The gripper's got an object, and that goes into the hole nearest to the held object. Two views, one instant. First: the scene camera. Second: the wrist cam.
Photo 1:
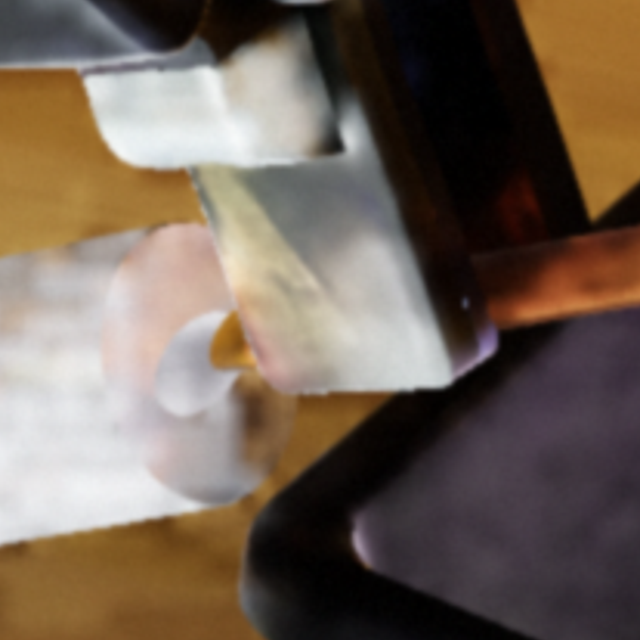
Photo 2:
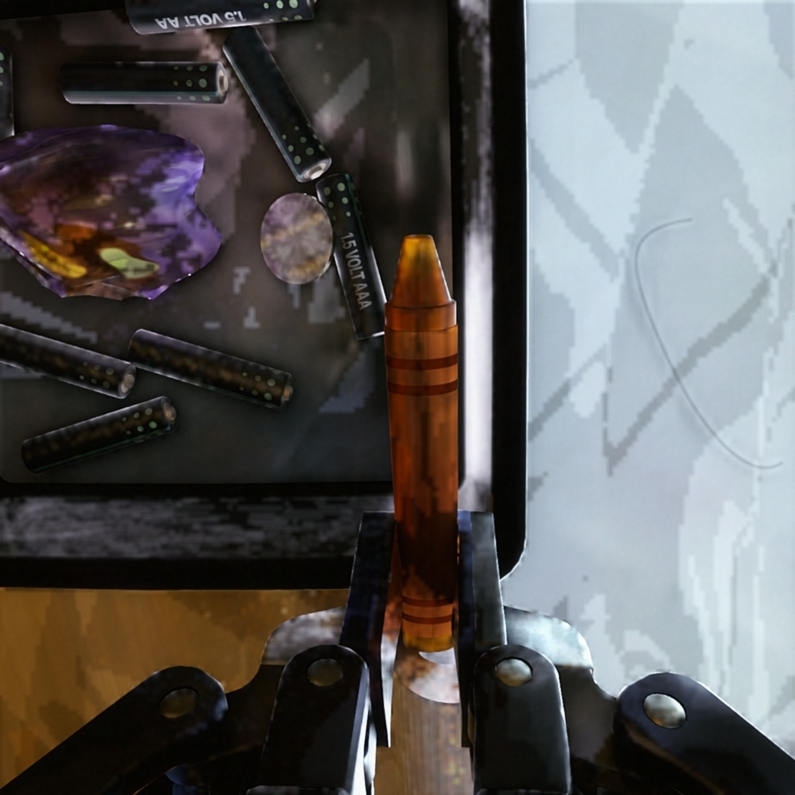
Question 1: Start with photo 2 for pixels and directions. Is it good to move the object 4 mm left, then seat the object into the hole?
No. That move goes the wrong way. Move the object 4 mm right. Then slide it straight in.
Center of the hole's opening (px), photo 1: (200, 363)
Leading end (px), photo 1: (241, 335)
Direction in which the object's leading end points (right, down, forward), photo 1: [-0.72, 0.12, 0.68]
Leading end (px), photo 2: (430, 643)
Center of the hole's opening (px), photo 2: (451, 649)
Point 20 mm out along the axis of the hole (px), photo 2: (450, 581)
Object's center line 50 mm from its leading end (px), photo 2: (424, 449)
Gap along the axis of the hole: 2 mm
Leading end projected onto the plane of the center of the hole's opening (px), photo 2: (430, 650)
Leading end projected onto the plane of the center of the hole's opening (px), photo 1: (226, 338)
